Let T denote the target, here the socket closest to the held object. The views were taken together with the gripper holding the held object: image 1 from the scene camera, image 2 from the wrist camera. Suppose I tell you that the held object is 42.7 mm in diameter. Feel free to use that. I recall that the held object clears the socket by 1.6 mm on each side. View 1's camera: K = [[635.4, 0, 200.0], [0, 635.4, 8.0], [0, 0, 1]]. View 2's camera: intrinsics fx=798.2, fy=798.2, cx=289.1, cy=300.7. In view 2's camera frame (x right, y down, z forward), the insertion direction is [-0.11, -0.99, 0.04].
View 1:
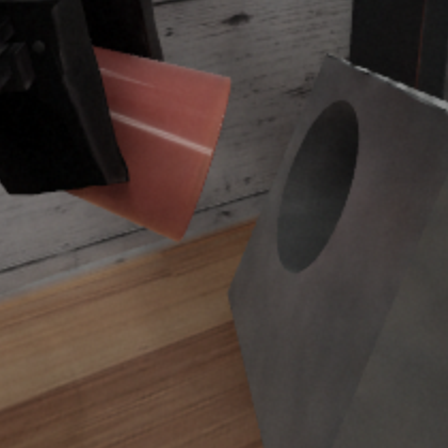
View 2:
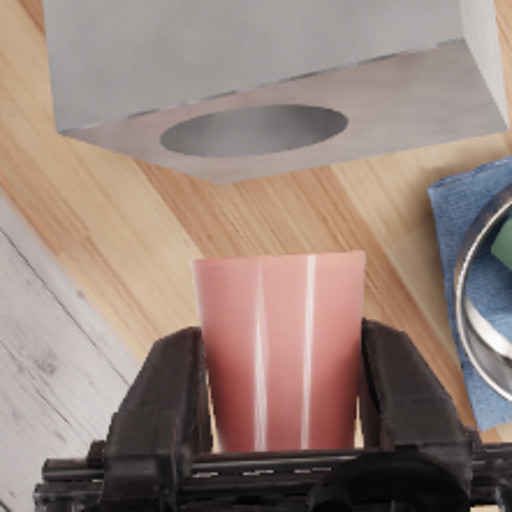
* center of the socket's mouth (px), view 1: [314, 183]
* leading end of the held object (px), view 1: [205, 157]
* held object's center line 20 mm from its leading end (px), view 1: [130, 132]
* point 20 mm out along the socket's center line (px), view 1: [244, 156]
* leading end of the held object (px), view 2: [278, 255]
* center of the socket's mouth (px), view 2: [254, 133]
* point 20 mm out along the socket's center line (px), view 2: [263, 215]
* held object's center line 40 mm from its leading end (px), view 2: [285, 416]
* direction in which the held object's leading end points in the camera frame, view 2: [-0.05, -1.00, -0.05]
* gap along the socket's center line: 30 mm
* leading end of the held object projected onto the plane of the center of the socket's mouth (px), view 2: [265, 136]
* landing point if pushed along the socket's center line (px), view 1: [310, 197]
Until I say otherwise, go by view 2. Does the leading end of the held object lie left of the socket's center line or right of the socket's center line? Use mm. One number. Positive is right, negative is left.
2
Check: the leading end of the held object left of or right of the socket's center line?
right
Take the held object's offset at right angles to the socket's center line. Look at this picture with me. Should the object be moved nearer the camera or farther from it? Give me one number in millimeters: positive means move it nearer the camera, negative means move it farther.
+3 mm
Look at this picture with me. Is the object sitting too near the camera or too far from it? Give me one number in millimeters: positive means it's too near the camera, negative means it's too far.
-3 mm
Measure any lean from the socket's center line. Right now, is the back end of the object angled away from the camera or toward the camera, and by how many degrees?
Away from the camera, 5.5 degrees
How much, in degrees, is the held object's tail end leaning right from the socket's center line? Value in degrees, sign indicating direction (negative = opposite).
-3.5
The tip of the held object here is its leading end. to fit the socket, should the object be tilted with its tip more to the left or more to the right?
left
